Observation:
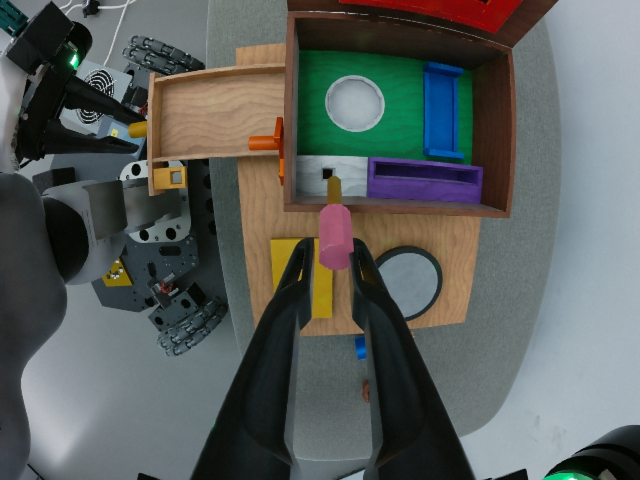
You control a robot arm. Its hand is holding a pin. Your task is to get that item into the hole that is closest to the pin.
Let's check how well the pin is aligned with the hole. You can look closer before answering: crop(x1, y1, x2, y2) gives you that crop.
crop(280, 120, 380, 220)
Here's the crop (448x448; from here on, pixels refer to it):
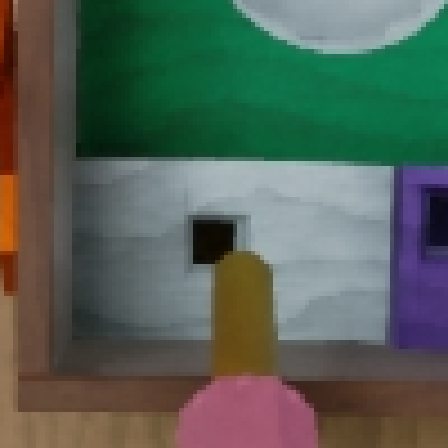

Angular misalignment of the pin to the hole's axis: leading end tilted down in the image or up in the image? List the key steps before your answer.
Leading end at [241, 264]
30 mm back along its center line: [247, 434]
If it were straight, that would be at [269, 285]
The difference has a component of 154.6 px down in the image
At about 12.16 px/mm, that's 154.6 / 12.16 = 12.7 mm
Its tail end leans asin(12.7 / 30) = 25° that way, so its leading end points up in the image
Final answer: up

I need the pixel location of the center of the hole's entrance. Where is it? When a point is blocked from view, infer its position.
[218, 246]

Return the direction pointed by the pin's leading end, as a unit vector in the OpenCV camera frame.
[0.03, -0.65, 0.76]

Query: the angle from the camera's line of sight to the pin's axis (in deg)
28 degrees

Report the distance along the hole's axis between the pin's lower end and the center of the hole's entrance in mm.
Unclear when looking along the axis: probably 38 to 56 mm. A side view would help.

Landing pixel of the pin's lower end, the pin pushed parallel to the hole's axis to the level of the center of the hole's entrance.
[219, 246]
